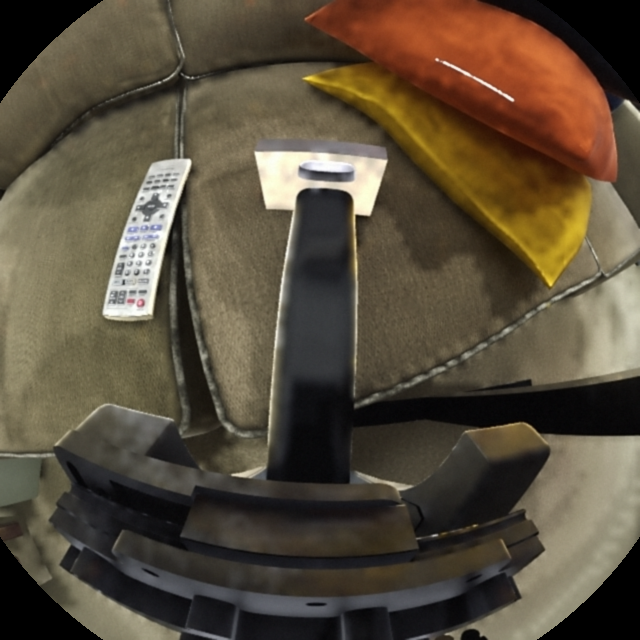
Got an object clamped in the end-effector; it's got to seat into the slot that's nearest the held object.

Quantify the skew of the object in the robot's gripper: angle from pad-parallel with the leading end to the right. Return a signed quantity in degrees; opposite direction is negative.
0
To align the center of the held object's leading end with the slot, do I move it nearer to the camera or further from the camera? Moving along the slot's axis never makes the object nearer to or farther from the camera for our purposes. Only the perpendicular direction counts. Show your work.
Leading end at (325, 194), slot at (327, 171)
Gap along the axis ≈ 17.3 mm
Pushed straight in, it lands at (326, 178)
Its miss has a component of 6.8 px further from the camera
Scale that way ≈ 0.91 px/mm
Offset = 6.8 / 0.91 = 7.5 mm
Answer: nearer
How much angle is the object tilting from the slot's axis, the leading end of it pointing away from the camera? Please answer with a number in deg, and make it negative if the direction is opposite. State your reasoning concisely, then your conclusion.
If it were straight, the object would be seen about 47° from end-on
It's seen about 49° from end-on
Its rear end leans 49 - 47 = 2° further from the camera, so its leading end points nearer to the camera
Answer: -2
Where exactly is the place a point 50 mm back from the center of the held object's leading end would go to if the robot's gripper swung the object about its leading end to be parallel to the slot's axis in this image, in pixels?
(321, 250)
